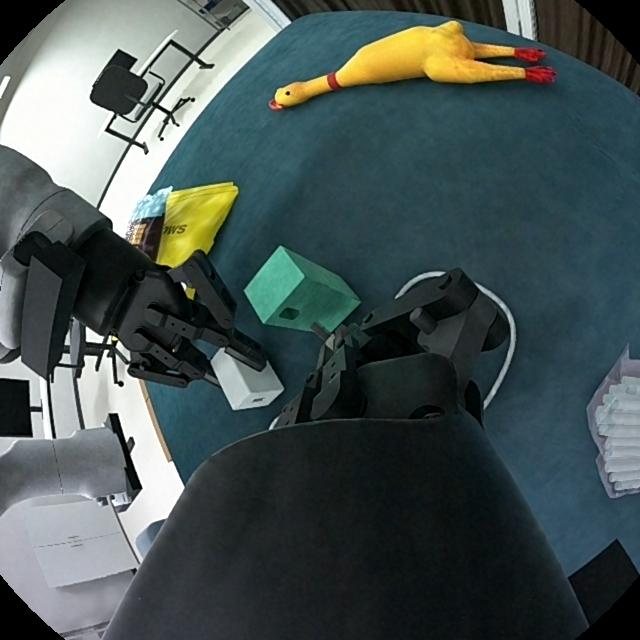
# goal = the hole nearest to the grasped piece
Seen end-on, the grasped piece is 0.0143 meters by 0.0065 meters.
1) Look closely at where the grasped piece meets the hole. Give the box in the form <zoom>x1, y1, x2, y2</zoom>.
<zoom>250, 250, 350, 350</zoom>
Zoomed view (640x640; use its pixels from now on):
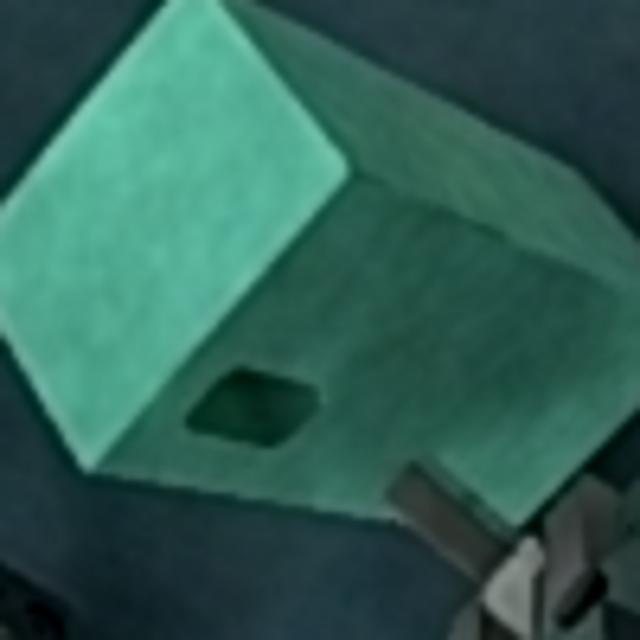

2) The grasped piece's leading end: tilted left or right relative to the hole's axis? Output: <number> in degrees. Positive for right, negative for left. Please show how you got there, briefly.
Leading end at x=404, y=475
10 mm back along its center line: x=488, y=548
If it were straight, that would be at x=464, y=558
The difference has a component of 27.0 px right
At about 11.28 px/mm, that's 27.0 / 11.28 = 2.4 mm
Its back end leans asin(2.4 / 10) = 14° that way, so its leading end points left
=> -14

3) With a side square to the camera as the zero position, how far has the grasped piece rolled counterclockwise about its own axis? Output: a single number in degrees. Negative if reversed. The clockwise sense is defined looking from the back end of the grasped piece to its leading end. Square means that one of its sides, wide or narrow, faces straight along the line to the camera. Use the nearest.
8

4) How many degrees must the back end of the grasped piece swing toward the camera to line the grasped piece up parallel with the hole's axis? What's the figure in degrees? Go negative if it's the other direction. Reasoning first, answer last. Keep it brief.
If it were straight, the grasped piece would be seen about 64° from end-on
It's seen about 86° from end-on
Its back end leans 86 - 64 = 22° away from the camera, so its leading end points toward the camera
=> 22

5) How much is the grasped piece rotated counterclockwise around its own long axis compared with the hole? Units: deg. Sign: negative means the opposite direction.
-10

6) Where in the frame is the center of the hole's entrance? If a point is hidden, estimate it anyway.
x=257, y=409

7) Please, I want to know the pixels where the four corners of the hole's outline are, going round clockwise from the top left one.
x=231, y=363, x=335, y=390, x=280, y=450, x=173, y=428

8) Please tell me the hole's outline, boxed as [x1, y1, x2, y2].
[173, 363, 335, 450]

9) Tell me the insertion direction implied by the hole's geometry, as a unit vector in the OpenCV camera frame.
[-0.54, -0.72, 0.44]

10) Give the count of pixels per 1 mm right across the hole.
10.6

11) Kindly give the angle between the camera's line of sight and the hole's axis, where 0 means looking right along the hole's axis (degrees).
59

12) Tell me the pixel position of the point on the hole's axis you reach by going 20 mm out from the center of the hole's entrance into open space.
x=366, y=569

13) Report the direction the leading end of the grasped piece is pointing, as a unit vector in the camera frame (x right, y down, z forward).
[-0.76, -0.65, 0.06]

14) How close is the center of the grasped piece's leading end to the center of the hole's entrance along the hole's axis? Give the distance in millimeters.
14.8 mm

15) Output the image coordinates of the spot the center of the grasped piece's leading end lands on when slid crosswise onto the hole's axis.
x=337, y=526

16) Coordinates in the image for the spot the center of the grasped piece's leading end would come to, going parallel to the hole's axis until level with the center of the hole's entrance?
x=321, y=359

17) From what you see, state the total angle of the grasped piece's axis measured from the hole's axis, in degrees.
26
